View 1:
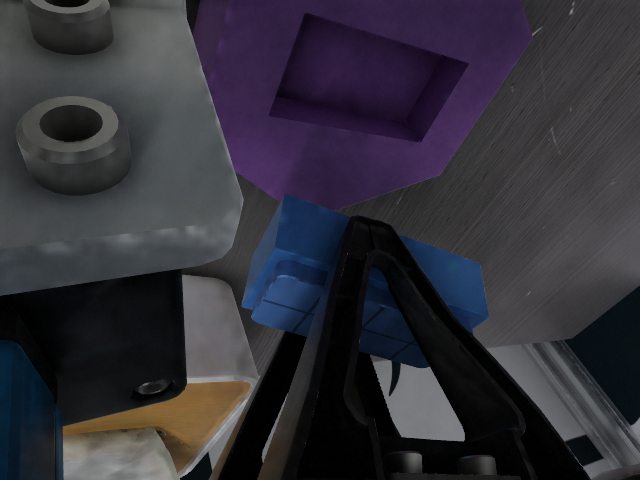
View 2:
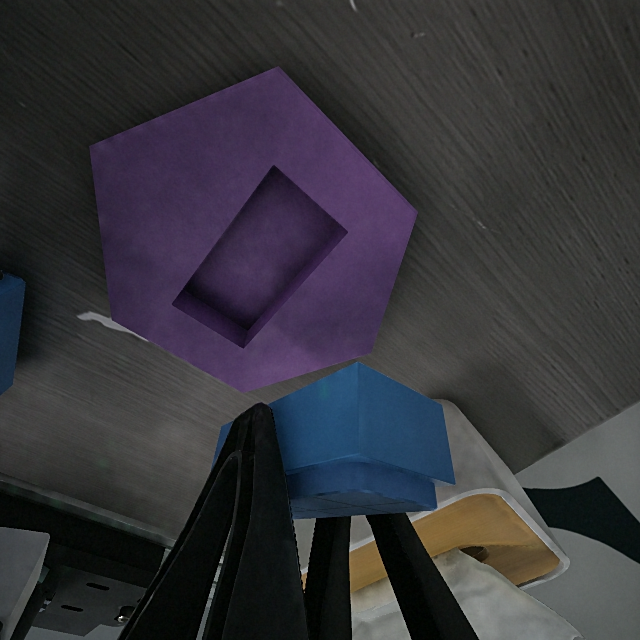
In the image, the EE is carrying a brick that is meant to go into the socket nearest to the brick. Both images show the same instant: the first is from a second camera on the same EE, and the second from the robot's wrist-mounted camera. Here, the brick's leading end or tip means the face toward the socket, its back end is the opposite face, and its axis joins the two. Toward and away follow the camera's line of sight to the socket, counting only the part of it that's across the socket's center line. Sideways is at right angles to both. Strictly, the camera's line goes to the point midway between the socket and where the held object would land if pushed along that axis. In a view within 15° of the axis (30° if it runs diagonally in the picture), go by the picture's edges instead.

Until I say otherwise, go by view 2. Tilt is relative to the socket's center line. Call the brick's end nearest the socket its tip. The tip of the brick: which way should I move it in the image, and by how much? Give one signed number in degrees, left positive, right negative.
4°

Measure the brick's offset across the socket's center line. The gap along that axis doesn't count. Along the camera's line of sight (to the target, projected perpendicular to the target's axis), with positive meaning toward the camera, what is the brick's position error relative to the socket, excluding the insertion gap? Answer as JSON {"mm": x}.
{"mm": -26.5}

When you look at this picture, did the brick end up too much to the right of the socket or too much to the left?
right

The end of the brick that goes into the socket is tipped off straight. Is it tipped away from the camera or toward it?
toward

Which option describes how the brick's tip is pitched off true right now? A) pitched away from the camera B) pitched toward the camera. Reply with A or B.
B

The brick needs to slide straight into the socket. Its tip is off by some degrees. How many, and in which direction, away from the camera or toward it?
24 degrees, toward the camera.
